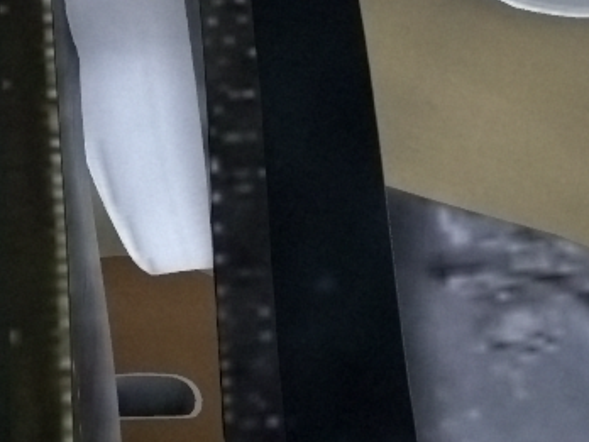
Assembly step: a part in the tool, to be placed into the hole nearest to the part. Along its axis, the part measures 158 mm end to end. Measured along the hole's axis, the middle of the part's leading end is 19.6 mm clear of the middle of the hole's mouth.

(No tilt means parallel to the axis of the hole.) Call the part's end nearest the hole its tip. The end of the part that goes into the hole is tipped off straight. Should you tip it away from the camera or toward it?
toward
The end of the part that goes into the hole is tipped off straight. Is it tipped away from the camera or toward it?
away
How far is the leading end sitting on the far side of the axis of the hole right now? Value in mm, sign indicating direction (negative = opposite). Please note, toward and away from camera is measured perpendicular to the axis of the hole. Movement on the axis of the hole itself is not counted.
2.9
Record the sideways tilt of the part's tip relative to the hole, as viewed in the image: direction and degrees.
Right, 8°
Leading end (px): (186, 263)
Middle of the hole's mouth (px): (137, 395)
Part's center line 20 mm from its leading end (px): (167, 188)
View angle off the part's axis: 18°
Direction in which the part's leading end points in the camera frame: [0.10, 0.43, 0.90]
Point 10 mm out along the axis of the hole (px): (149, 342)
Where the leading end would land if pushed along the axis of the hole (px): (160, 375)
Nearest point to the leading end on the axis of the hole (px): (161, 285)
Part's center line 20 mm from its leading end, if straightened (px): (218, 123)
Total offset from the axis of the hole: 3.4 mm
